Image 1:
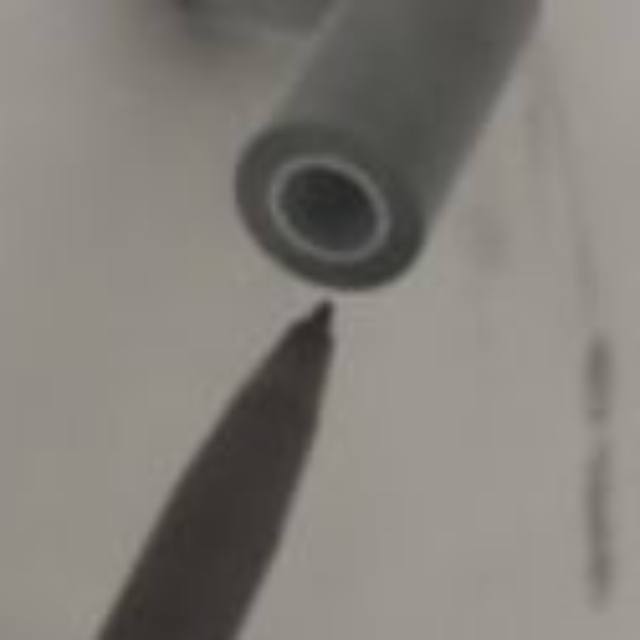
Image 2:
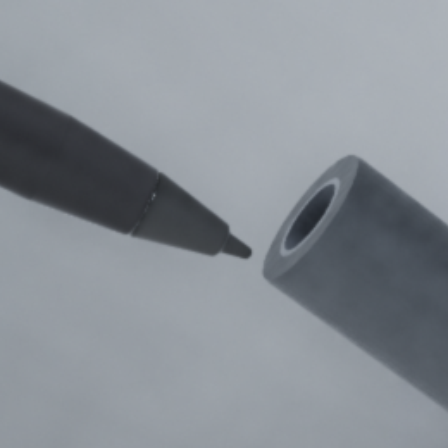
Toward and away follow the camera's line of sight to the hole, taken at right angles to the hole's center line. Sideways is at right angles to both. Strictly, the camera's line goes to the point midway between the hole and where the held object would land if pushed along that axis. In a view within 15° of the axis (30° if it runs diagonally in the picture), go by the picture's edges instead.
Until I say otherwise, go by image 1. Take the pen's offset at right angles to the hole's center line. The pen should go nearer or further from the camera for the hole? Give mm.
Nearer, 5.6 mm.
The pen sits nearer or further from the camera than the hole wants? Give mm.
Further, 5.6 mm.
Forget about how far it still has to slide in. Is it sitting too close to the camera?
No
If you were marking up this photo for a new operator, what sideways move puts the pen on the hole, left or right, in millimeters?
Left, 3.5 mm
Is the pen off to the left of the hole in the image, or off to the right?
It's off to the right.
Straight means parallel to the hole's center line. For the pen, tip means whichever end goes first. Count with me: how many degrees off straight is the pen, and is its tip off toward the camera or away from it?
10 degrees, toward the camera.
